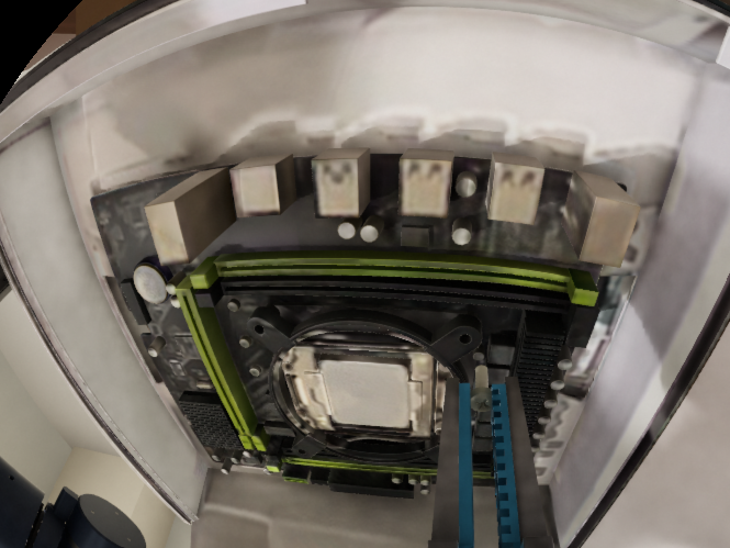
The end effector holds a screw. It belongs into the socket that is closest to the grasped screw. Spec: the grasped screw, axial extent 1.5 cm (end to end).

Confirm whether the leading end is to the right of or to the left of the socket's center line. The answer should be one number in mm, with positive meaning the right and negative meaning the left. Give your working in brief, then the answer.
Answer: Leading end at (481, 368), socket at (465, 339)
Gap along the axis ≈ 17.8 mm
Pushed straight in, it lands at (480, 334)
Its miss has a component of 15.5 px to the right
Scale that way ≈ 2.84 px/mm
Offset = 15.5 / 2.84 = 5.5 mm
Final answer: 5.5
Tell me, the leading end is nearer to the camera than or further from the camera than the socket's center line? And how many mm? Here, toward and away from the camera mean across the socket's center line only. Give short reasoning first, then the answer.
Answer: Leading end at (481, 368), socket at (465, 339)
Gap along the axis ≈ 17.8 mm
Pushed straight in, it lands at (480, 334)
Its miss has a component of 4.9 px nearer to the camera
Scale that way ≈ 2.23 px/mm
Offset = 4.9 / 2.23 = 2.2 mm
Final answer: nearer, 2.2 mm
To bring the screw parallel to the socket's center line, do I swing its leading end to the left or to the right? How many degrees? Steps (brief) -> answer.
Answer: Leading end at (481, 368)
10 mm back along its center line: (482, 391)
If it were straight, that would be at (481, 391)
The difference has a component of 0.3 px to the right
At about 3.34 px/mm, that's 0.3 / 3.34 = 0.1 mm
Its rear end leans asin(0.1 / 10) = 1° that way, so its leading end points to the left
Final answer: right, 1 deg
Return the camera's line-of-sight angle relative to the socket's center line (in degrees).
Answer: 38 deg
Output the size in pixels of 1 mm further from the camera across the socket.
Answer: 2.2
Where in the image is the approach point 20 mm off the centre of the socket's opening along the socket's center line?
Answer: (464, 378)
